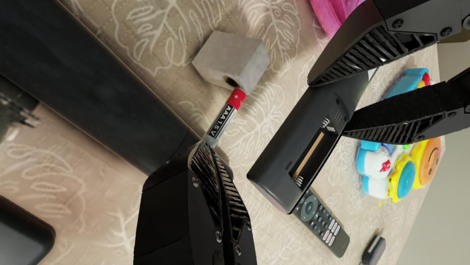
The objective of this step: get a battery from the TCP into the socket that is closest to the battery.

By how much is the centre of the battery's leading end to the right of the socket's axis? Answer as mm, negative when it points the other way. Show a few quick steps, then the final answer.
Leading end at (241, 91), socket at (231, 82)
Gap along the axis ≈ 2.9 mm
Pushed straight in, it lands at (243, 88)
Its miss has a component of 13.5 px to the right
Scale that way ≈ 1.42 px/mm
Offset = 13.5 / 1.42 = 9.5 mm
=> +9.5

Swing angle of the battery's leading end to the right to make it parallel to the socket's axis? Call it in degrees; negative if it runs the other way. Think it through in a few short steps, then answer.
Leading end at (241, 91)
30 mm back along its center line: (218, 126)
If it were straight, that would be at (218, 126)
The difference has a component of 0.2 px to the left
At about 1.49 px/mm, that's 0.2 / 1.49 = 0.1 mm
Its back end leans asin(0.1 / 30) = 0° that way
=> 0
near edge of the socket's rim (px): (232, 79)
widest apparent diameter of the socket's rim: 16 px
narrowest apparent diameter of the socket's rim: 6 px
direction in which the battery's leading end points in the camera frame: [0.51, -0.83, 0.22]
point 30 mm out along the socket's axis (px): (208, 116)
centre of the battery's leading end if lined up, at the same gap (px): (229, 85)
